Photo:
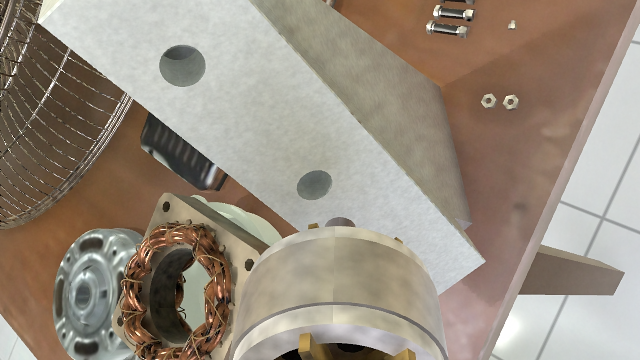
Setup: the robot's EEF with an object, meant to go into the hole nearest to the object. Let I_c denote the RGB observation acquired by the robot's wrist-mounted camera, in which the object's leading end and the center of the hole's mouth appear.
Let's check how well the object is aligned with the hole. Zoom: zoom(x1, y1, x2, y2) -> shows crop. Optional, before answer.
zoom(220, 100, 450, 330)
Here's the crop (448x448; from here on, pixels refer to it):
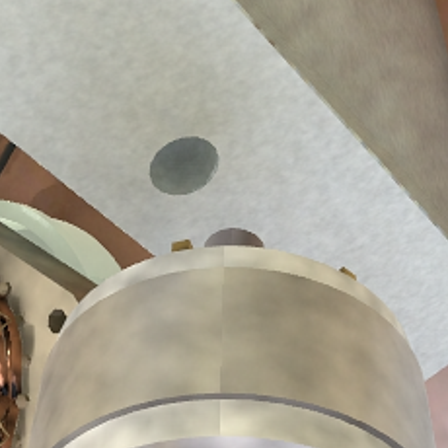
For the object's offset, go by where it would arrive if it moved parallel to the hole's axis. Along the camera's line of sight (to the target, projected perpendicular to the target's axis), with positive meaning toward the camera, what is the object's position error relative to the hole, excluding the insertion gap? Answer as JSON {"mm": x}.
{"mm": 2.3}
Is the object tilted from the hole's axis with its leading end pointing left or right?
Right
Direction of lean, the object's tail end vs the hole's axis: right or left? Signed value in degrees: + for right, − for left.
-17
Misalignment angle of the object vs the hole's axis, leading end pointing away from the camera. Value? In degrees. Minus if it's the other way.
6
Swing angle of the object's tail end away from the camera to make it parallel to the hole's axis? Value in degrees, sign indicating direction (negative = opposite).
6
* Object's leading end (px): (233, 251)
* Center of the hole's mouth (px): (184, 166)
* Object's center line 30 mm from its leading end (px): (232, 397)
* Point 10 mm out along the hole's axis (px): (200, 200)
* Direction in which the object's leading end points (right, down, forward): [0.04, -0.60, 0.80]
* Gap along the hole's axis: 26.9 mm
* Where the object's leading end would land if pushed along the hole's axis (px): (188, 154)
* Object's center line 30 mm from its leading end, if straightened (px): (299, 391)
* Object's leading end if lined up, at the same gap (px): (229, 264)
